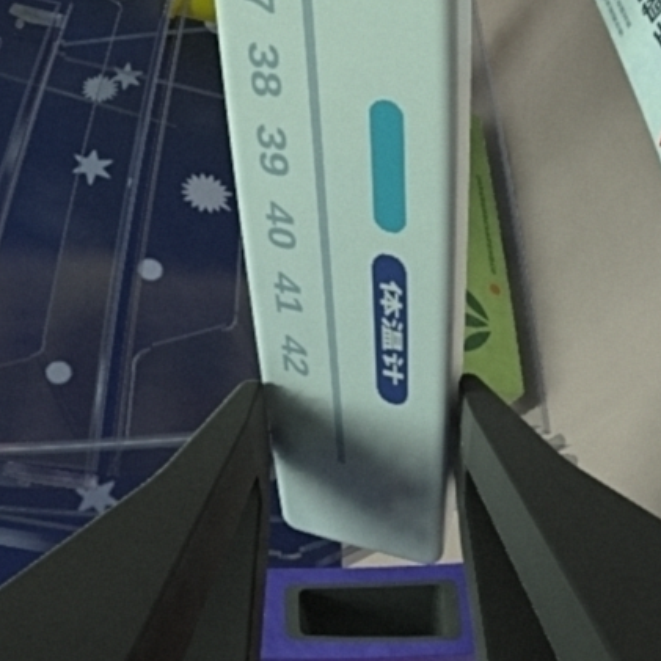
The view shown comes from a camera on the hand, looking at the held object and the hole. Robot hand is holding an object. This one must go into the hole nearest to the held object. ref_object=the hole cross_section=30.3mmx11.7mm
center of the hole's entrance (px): [371, 612]
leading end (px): [368, 532]
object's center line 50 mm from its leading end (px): [357, 290]
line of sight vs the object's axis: 41°
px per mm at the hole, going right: 4.9
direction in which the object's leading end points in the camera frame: [0.05, 0.87, 0.50]
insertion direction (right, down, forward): [0.05, 0.71, 0.70]
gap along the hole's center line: 29 mm
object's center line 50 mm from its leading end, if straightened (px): [358, 356]
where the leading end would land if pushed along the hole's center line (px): [372, 591]
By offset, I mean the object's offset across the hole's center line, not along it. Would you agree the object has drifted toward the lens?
No
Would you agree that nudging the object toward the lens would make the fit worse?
No
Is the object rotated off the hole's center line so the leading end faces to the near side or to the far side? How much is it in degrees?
near side, 15°
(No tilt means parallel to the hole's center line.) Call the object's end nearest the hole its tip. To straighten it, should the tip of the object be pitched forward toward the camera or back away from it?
The tip should be pitched back away from the camera.
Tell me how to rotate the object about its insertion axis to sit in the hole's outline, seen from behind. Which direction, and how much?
Counterclockwise, 19 degrees
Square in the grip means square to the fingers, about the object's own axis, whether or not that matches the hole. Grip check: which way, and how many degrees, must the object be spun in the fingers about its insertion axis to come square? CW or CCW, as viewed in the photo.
CCW 19°
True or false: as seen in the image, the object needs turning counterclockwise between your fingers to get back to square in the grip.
True
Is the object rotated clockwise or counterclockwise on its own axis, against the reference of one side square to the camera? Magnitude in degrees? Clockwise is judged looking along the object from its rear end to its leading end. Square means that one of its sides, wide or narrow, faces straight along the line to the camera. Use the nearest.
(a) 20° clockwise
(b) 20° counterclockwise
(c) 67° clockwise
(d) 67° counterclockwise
a
